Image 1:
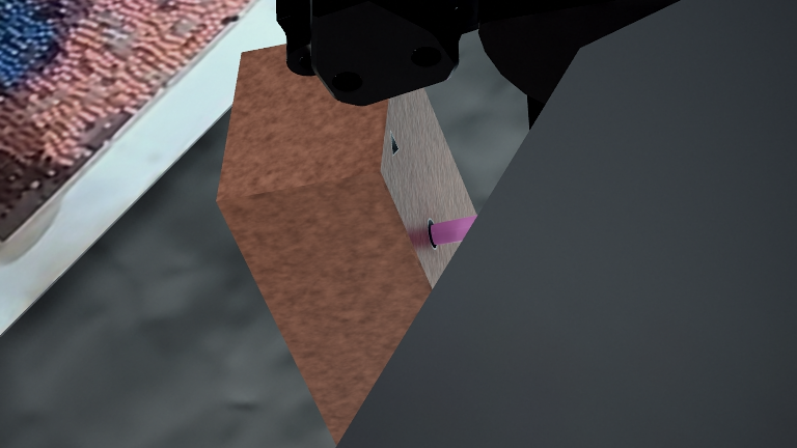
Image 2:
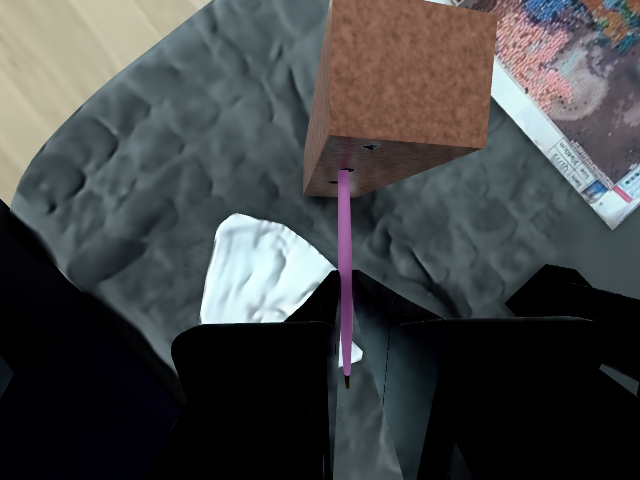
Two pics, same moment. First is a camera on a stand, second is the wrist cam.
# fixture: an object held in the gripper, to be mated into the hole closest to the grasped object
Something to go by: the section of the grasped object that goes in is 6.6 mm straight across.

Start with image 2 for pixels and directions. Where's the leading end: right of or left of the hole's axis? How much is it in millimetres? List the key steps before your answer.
Leading end at [343, 170], hole at [346, 170]
Gap along the axis ≈ 0.8 mm
Pushed straight in, it lands at [343, 169]
Its miss has a component of 3.5 px left
Scale that way ≈ 2.04 px/mm
Offset = 3.5 / 2.04 = 1.7 mm
=> 1.7 mm left
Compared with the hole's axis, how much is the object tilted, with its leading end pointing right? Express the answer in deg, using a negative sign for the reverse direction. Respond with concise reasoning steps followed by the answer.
Leading end at [343, 170]
50 mm back along its center line: [345, 269]
If it were straight, that would be at [340, 271]
The difference has a component of 5.0 px right
At about 1.94 px/mm, that's 5.0 / 1.94 = 2.6 mm
Its back end leans asin(2.6 / 50) = 3° that way, so its leading end points left
=> -3
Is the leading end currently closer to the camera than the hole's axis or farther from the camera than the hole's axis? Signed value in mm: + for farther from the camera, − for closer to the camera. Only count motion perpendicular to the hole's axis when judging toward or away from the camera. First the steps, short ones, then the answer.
Image 2: leading end at [343, 170], hole at [346, 170]
Image 1: leading end at [433, 234], hole at [432, 233]
Let g be the gap along the axis, d the offset away from image 2's camera, and s the offset to the right in image 2
s ≈ -1.7 mm
In image 2 it looks 0.3 mm out along the axis: 0.97 g + 0.25 d = 0.3
In image 1 it looks 0.3 mm across the axis (down is positive): 0.54 d - 0.84 s = 0.3
Solving: g = 0.8 mm, d = -2.1 mm
=> -2.1
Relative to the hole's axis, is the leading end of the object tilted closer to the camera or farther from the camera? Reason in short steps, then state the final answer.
If it were straight, the object would be seen about 76° from end-on
It's seen about 80° from end-on
Its back end leans 80 - 76 = 4° farther from the camera, so its leading end points closer to the camera
=> closer
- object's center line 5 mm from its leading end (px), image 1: [452, 231]
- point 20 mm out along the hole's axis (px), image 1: [509, 220]
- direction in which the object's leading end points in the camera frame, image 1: [-0.97, 0.18, 0.18]
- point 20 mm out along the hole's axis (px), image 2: [345, 210]
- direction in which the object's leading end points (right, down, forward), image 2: [-0.04, -0.99, -0.15]
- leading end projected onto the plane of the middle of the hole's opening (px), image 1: [429, 235]
